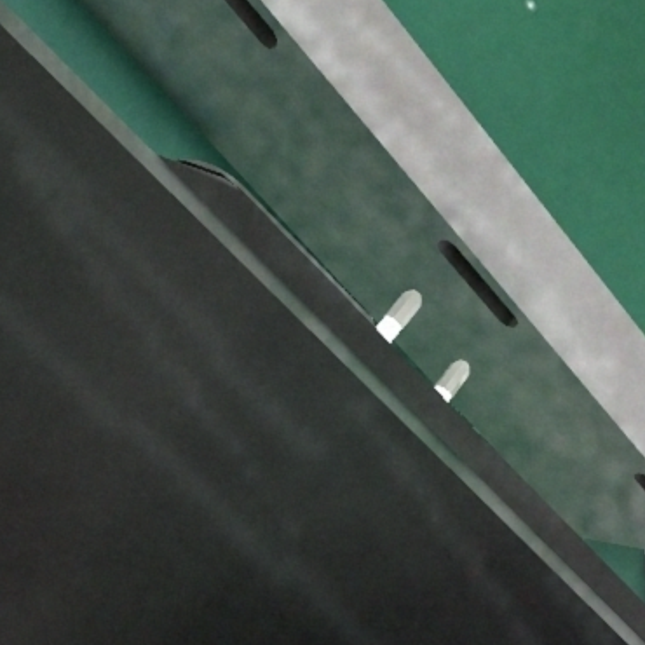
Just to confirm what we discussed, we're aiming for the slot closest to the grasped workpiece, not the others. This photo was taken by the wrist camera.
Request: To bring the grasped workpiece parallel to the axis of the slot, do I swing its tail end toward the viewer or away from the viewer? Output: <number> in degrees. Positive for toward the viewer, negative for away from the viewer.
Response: -2.6
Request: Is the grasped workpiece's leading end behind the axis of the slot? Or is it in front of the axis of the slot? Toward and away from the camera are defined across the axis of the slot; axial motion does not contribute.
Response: in front
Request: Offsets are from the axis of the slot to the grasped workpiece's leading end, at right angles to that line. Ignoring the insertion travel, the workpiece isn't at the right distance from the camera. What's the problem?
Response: It's too close to the camera.
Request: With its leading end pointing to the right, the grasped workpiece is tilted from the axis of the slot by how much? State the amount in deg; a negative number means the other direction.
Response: -2.0
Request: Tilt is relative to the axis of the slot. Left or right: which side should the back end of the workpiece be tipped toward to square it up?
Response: Left
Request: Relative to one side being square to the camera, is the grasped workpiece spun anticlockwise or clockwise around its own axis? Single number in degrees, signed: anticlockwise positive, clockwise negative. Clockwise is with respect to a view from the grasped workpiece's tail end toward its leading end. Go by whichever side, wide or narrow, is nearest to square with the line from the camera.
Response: -33.8
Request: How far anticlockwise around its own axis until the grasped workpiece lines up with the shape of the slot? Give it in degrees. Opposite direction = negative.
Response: 14.7
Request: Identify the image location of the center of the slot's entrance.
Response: (478, 284)
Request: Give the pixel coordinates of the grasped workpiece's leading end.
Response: (441, 330)
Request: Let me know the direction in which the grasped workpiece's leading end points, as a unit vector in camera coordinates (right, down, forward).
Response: [0.55, -0.73, 0.40]
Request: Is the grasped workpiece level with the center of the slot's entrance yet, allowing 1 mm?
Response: no
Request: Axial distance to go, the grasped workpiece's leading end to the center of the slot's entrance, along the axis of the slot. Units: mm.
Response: 16 mm
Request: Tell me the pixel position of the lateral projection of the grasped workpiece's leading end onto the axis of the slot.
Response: (430, 341)
